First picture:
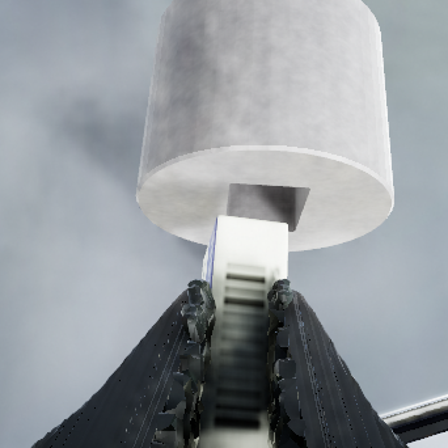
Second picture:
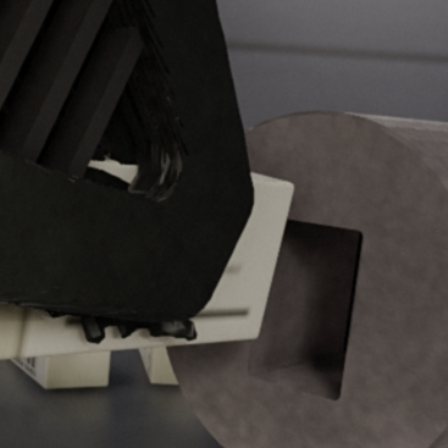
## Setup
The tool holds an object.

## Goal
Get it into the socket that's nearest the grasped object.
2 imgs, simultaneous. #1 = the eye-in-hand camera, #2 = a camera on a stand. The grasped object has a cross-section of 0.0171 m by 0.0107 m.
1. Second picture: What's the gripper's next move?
Tilt the object's rear end 4.1 degrees down in the image, pivoting on its leading end. Roll it 5.7 degrees counterclockwise, as seen from its rear end. Shift the object 7 mm down in the image and 2 mm toward the camera. Then slide it straight in.
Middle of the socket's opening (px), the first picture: (264, 209)
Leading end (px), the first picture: (243, 241)
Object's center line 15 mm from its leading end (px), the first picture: (237, 337)
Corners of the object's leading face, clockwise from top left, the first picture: (217, 213), (289, 222), (266, 265), (203, 258)
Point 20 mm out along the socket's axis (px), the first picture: (261, 327)
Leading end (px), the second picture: (239, 251)
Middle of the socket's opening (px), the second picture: (301, 307)
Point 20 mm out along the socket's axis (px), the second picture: (194, 326)
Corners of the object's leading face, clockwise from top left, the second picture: (219, 163), (297, 183), (259, 340), (186, 312)
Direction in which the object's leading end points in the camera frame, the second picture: [0.67, -0.10, 0.74]
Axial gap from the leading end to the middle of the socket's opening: 8 mm
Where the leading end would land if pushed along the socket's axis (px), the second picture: (281, 247)
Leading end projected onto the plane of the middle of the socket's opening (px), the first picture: (245, 192)
